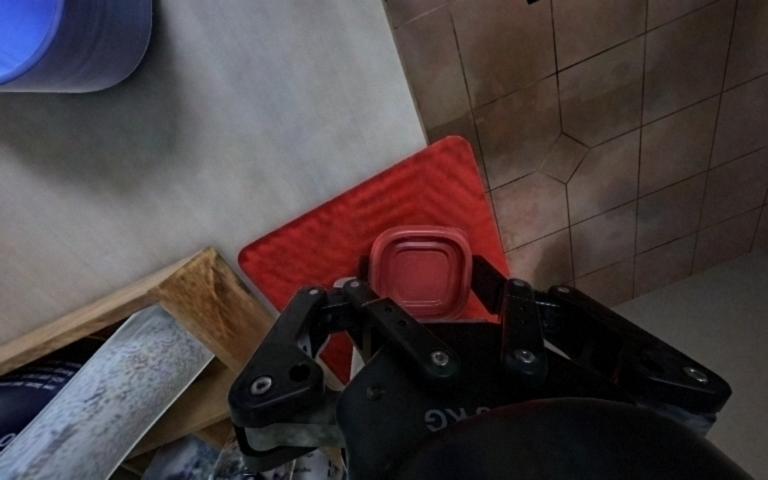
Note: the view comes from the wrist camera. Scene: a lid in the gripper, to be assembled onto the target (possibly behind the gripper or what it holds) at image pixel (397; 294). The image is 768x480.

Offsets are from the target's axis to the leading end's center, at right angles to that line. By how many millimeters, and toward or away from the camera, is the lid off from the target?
25.9 mm toward the camera.
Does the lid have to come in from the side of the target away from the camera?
No
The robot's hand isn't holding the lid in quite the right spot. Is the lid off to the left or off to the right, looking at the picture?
It's off to the right.
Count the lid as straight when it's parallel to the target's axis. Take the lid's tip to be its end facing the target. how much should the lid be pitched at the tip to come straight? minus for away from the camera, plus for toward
+15°
